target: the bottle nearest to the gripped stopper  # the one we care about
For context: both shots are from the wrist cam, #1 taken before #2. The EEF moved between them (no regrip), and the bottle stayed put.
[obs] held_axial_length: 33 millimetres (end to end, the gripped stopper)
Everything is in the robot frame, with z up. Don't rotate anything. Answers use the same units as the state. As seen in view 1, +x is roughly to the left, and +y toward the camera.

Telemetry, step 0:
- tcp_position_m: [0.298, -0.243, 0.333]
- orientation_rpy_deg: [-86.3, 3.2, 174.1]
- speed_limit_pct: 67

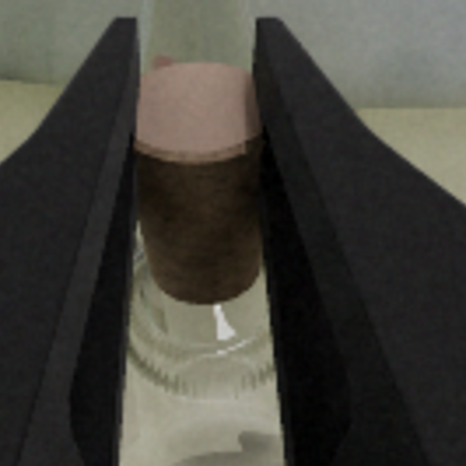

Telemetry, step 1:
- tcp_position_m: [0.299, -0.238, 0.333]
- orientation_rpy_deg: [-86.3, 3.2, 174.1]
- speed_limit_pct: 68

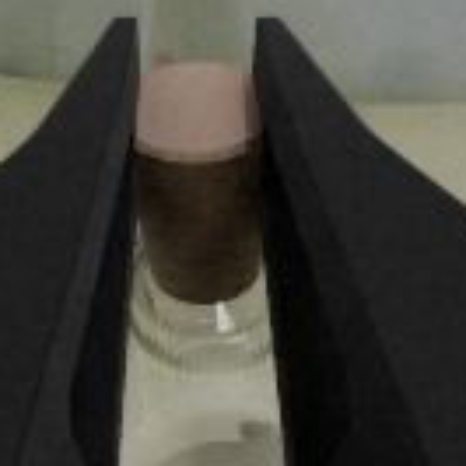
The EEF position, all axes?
[0.299, -0.238, 0.333]
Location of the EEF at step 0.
[0.298, -0.243, 0.333]
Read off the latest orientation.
[-86.3, 3.2, 174.1]
